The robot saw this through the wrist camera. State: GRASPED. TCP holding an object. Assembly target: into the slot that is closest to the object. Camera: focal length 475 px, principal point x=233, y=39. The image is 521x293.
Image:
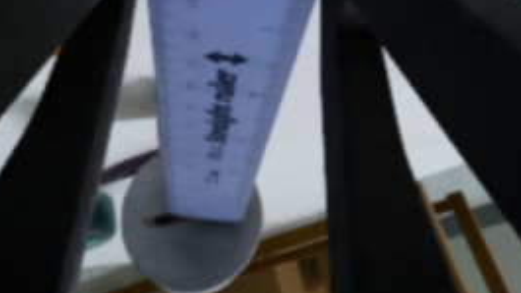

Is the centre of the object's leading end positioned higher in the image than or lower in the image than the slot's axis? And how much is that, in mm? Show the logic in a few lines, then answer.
Leading end at x=205, y=217, slot at x=192, y=213
Gap along the axis ≈ 1.0 mm
Pushed straight in, it lands at x=205, y=217
Its miss has a component of 4.3 px toward the bottom of the picture
Scale that way ≈ 2.51 px/mm
Offset = 4.3 / 2.51 = 1.7 mm
Answer: 1.7 mm lower

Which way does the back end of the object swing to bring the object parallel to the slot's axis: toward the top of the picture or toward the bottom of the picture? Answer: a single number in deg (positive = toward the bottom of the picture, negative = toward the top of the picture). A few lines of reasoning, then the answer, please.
Leading end at x=205, y=217
50 mm back along its center line: x=210, y=174
If it were straight, that would be at x=208, y=190
The difference has a component of 16.5 px toward the top of the picture
At about 3.09 px/mm, that's 16.5 / 3.09 = 5.3 mm
Its back end leans asin(5.3 / 50) = 6° that way, so its leading end points toward the bottom of the picture
Answer: 6

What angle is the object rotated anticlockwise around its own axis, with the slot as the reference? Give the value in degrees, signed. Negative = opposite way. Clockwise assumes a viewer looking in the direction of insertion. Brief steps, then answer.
Across its leading end, its midline runs from x=170, y=213 to x=240, y=220
Matched to the slot, that would run from x=170, y=225 to x=238, y=208
So it's rolled about 19° clockwise
Answer: -19

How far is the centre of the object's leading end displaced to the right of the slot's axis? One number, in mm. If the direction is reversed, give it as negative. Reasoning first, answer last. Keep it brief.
Leading end at x=205, y=217, slot at x=192, y=213
Gap along the axis ≈ 1.0 mm
Pushed straight in, it lands at x=205, y=217
Its miss has a component of 13.0 px to the right
Scale that way ≈ 2.39 px/mm
Offset = 13.0 / 2.39 = 5.4 mm
Answer: 5.4

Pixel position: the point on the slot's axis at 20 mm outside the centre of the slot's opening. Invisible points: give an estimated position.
x=192, y=203

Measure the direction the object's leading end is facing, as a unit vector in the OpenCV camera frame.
[-0.08, 0.59, 0.80]

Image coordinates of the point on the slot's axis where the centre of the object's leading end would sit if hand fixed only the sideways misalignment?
x=192, y=212
